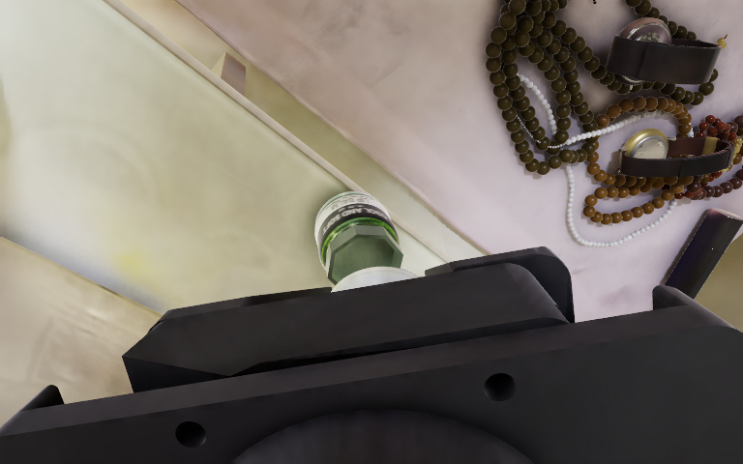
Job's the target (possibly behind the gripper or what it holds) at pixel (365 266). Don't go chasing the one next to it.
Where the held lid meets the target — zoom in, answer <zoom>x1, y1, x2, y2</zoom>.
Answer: <zoom>290, 210, 460, 380</zoom>
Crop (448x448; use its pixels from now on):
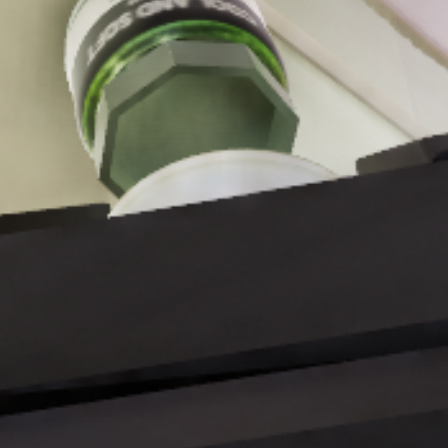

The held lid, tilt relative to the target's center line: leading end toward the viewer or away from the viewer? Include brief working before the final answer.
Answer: Leading end at [236, 249]
10 mm back along its center line: [243, 315]
If it were straight, that would be at [255, 306]
The difference has a component of 6.0 px away from the viewer
At about 6.59 px/mm, that's 6.0 / 6.59 = 0.9 mm
Its rear end leans asin(0.9 / 10) = 5° that way, so its leading end points toward the viewer
Final answer: Toward

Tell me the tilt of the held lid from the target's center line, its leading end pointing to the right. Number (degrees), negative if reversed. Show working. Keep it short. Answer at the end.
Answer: Leading end at [236, 249]
10 mm back along its center line: [243, 315]
If it were straight, that would be at [255, 306]
The difference has a component of 14.9 px to the left
At about 9.0 px/mm, that's 14.9 / 9.0 = 1.7 mm
Its rear end leans asin(1.7 / 10) = 10° that way, so its leading end points to the right
Final answer: 10

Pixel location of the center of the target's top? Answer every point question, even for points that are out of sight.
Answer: [199, 149]

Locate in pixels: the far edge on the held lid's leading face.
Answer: [267, 335]

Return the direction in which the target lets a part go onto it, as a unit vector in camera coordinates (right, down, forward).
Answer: [-0.20, -0.51, 0.84]

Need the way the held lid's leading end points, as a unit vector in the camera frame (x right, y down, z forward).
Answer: [-0.06, -0.62, 0.78]

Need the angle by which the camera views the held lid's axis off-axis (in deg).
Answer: 47 degrees

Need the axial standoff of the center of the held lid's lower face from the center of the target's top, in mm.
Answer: 21.6 mm

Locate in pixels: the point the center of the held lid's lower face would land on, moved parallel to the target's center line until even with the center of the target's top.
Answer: [201, 146]

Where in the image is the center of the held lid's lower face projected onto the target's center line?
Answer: [234, 252]

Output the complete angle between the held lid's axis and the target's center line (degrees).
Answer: 11 degrees

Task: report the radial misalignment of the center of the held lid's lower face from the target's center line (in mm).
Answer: 0.4 mm
